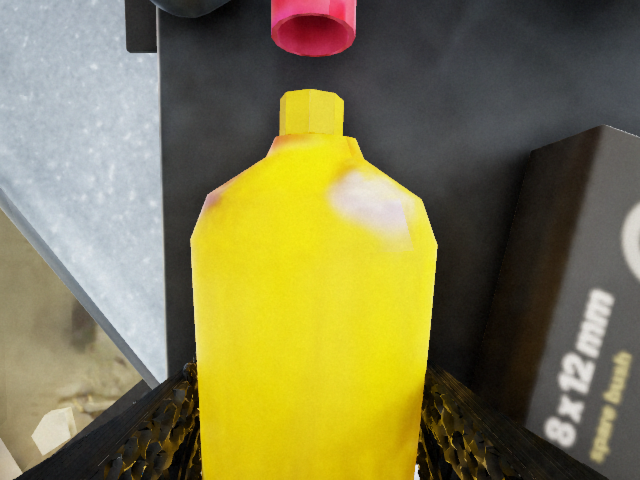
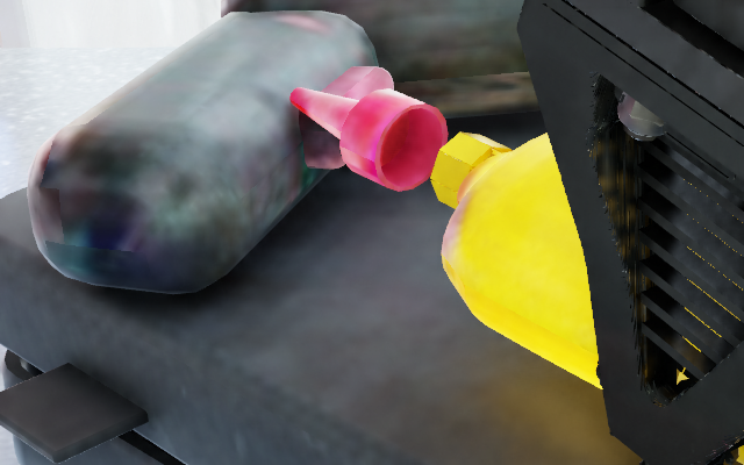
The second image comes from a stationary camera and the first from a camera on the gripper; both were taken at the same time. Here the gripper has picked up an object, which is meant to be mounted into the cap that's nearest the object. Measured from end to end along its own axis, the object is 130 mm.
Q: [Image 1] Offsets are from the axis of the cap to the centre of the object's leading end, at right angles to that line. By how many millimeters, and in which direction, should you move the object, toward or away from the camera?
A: 0.6 mm away from the camera

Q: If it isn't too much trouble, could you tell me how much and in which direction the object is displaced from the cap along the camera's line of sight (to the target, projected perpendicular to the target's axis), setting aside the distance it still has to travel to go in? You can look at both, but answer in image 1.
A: 0.6 mm toward the camera

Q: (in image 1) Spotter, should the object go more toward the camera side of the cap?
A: No
